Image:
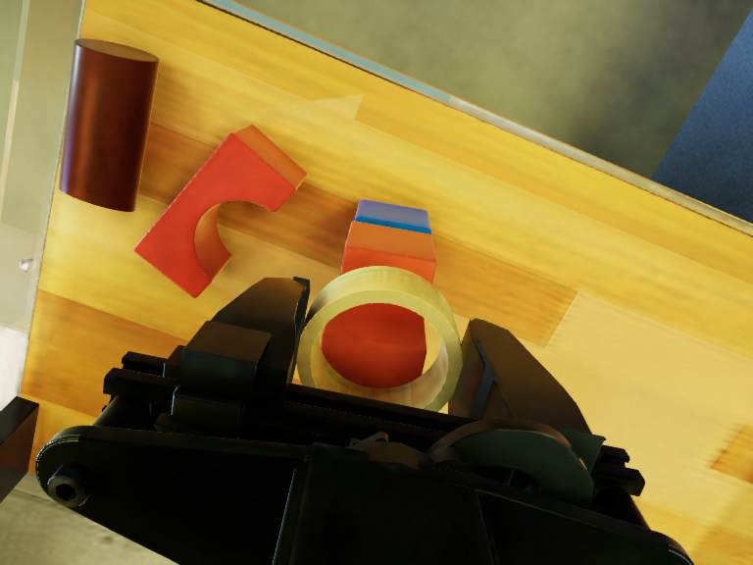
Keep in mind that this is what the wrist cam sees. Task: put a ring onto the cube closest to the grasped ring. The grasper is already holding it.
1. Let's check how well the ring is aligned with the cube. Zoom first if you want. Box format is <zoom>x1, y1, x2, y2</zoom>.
<zoom>250, 140, 630, 520</zoom>
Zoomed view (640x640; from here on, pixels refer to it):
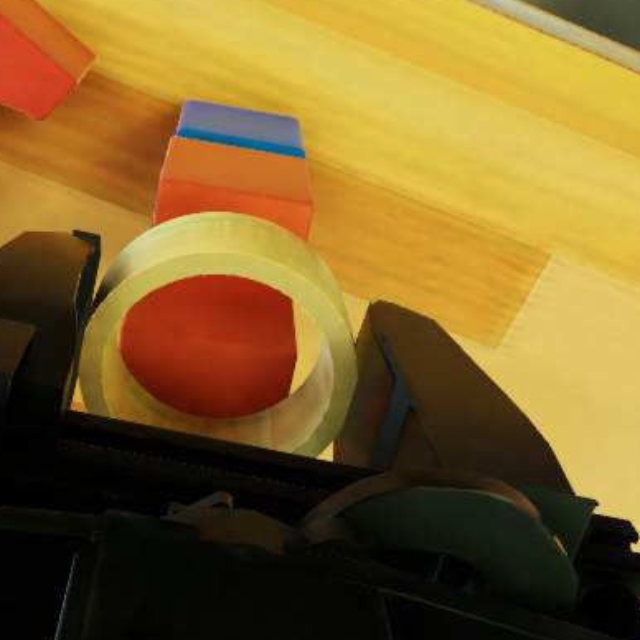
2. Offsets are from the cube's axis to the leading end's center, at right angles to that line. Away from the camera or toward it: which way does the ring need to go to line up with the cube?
away
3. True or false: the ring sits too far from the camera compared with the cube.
False
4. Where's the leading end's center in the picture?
(219, 330)
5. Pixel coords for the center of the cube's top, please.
(197, 416)
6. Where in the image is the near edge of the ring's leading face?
(227, 211)
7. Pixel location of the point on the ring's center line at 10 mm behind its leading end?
(217, 362)
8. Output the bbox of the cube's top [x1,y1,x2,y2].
[100, 326, 300, 500]
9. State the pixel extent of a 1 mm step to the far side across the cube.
5.1
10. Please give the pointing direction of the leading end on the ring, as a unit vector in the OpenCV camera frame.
[0.03, -0.39, 0.92]
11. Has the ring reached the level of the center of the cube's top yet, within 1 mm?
Yes
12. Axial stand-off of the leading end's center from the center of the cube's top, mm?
0.7 mm
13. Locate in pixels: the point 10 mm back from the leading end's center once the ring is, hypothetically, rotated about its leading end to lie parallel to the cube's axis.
(217, 361)
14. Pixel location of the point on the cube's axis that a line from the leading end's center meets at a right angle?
(197, 419)
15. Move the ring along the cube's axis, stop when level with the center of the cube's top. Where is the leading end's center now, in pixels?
(219, 328)
